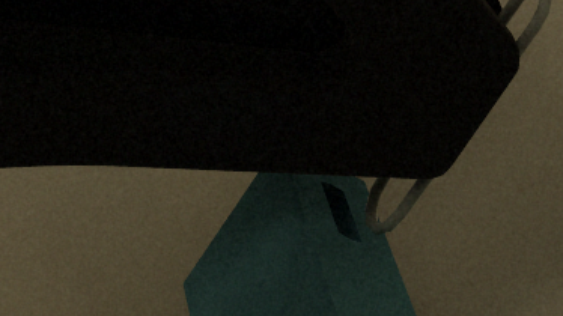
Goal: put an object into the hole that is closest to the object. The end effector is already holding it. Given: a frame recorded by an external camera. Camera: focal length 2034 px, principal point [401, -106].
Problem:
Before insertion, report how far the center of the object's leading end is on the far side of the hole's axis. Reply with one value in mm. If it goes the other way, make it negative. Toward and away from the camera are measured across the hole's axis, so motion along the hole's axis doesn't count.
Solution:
-2
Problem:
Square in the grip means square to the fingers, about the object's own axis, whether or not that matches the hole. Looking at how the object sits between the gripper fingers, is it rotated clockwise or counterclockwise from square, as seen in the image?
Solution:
Counterclockwise
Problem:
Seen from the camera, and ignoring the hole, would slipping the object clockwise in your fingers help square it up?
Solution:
Yes
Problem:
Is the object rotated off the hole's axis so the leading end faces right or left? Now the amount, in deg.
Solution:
Left, 1 degree
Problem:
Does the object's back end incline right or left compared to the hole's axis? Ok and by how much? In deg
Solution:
Right, 1 degree
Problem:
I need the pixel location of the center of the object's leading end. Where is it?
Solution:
[368, 228]
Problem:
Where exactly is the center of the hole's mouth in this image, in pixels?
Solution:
[341, 211]
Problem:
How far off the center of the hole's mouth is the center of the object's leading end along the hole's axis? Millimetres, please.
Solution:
1 mm
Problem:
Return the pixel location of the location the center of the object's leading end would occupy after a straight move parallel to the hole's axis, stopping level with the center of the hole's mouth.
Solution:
[363, 235]
